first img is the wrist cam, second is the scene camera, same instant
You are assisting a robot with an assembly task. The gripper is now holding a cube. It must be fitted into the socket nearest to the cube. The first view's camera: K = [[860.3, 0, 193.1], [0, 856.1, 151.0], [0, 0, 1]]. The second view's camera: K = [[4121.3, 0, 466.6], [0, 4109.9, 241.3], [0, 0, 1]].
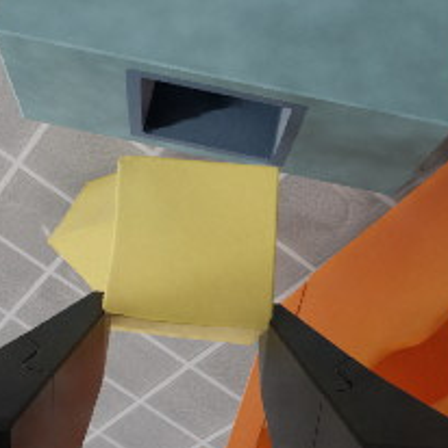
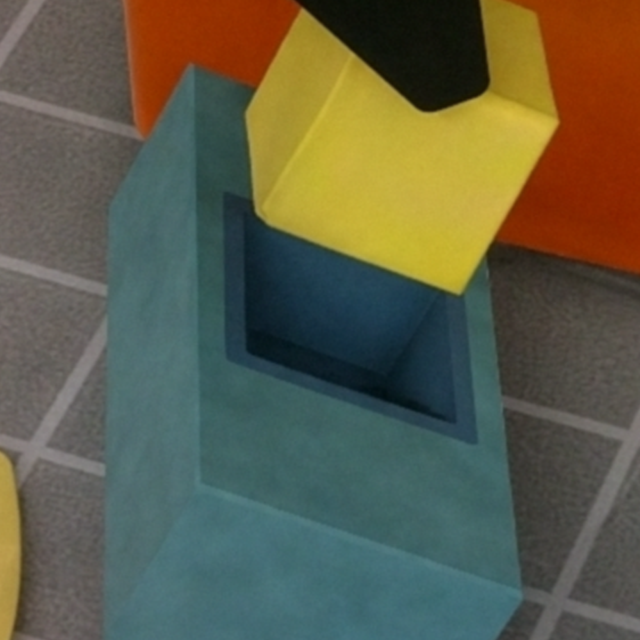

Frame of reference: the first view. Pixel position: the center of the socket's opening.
[211, 121]
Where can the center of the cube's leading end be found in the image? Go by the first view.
[194, 183]
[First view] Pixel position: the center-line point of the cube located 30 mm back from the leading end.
[186, 311]
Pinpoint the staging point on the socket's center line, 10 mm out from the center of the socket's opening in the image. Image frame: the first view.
[203, 158]
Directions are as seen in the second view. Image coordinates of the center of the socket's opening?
[348, 316]
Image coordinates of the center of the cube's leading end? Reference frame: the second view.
[350, 205]
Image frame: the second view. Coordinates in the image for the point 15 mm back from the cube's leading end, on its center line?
[392, 125]
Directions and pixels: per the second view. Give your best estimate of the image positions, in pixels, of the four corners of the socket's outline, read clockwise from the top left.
[241, 209], [444, 282], [458, 427], [246, 353]
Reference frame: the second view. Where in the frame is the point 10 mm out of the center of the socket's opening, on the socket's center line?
[376, 270]
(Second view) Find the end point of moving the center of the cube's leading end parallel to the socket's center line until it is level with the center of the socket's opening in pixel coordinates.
[293, 299]
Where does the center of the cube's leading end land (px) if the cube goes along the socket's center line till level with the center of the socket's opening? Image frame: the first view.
[211, 106]
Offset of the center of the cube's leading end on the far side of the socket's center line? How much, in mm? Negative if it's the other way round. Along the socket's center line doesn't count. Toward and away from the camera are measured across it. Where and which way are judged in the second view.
-4
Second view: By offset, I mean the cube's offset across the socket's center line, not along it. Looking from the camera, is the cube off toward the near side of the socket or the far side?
Near side
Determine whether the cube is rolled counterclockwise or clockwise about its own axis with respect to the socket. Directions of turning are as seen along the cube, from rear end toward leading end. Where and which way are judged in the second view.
clockwise
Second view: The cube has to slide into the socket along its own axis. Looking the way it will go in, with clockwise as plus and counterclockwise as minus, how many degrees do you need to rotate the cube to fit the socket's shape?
-2°
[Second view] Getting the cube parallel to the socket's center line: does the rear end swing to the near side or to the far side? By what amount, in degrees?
near side, 8 deg
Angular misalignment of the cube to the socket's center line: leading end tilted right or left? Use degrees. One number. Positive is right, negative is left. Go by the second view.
+3
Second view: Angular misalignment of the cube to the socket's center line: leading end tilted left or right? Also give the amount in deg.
right, 3 deg
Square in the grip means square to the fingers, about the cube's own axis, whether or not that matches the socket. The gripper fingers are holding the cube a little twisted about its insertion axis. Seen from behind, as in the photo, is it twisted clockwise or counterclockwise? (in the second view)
Clockwise
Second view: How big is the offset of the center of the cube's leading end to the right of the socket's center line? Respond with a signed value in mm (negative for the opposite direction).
-9
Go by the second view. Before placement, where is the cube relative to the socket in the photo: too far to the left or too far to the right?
It's too far to the left.
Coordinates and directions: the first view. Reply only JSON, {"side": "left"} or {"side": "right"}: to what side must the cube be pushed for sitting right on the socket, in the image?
{"side": "right"}
